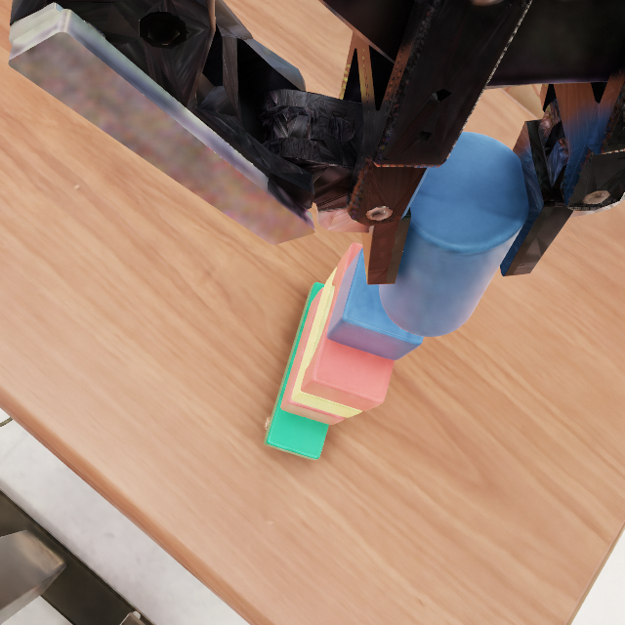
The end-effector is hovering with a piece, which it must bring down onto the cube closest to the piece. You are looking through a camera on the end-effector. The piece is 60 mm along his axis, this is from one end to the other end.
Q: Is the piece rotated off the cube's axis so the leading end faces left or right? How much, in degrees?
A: Right, 12°
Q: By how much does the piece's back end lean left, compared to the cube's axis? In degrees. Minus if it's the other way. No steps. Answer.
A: 12
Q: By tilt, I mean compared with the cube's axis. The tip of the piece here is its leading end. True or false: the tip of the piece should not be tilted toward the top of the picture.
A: False
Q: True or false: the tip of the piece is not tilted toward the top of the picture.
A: True
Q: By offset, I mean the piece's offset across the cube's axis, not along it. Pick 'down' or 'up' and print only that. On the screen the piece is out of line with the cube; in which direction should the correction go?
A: up
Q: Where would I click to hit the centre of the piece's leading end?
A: (427, 290)
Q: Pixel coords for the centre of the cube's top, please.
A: (393, 293)
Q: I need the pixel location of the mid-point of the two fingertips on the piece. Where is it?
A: (443, 246)
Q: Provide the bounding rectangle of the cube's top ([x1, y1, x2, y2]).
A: [341, 242, 442, 346]
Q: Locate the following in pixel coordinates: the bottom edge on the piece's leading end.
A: (430, 338)
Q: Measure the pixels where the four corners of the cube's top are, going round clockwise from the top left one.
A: (363, 242), (442, 269), (423, 346), (341, 319)
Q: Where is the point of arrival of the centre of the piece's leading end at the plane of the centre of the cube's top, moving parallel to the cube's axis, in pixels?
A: (400, 313)
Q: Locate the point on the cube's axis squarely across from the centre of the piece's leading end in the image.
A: (419, 268)
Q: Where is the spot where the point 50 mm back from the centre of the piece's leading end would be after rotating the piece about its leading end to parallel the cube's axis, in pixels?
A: (502, 228)
